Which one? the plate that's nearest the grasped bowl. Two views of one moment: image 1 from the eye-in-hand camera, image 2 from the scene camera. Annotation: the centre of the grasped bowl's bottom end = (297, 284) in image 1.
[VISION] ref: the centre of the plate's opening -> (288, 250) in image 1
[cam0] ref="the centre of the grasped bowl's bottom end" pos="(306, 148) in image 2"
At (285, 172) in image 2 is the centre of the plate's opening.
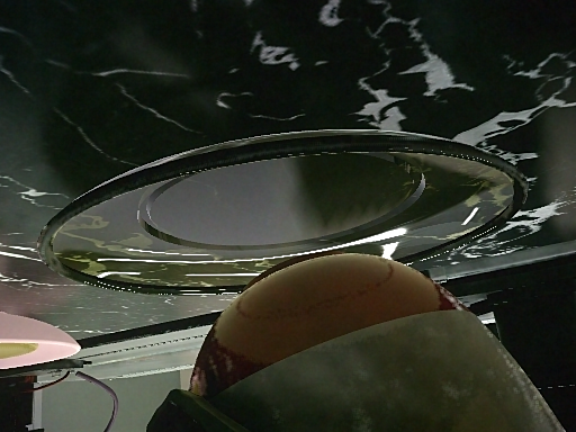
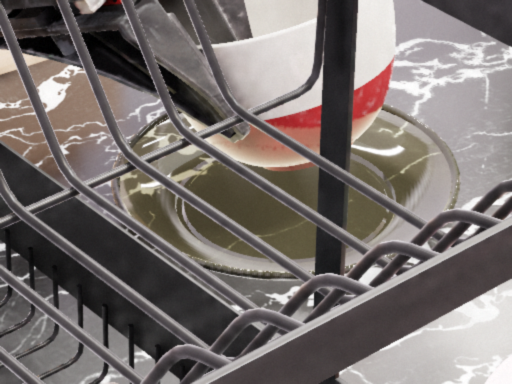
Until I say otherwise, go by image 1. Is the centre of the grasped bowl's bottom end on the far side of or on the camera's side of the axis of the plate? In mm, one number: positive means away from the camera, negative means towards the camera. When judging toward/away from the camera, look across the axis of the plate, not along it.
10.1
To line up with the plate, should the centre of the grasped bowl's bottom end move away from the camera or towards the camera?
Towards
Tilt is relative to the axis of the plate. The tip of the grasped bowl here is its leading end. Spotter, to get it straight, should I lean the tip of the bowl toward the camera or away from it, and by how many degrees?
Toward the camera, 13°
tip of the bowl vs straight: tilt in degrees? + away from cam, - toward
+13°
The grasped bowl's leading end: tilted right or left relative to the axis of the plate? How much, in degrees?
Left, 12 deg
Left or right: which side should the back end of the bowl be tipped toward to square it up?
Left
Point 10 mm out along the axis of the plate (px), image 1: (291, 278)
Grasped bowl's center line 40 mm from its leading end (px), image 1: (338, 393)
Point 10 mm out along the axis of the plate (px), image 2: (285, 154)
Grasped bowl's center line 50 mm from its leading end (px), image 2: (278, 46)
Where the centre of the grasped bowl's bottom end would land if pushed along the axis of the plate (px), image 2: (306, 168)
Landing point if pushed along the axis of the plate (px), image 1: (293, 256)
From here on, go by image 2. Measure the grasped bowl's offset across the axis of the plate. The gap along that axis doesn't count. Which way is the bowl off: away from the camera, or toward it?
away
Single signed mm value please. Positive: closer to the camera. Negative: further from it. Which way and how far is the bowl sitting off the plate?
-3.8
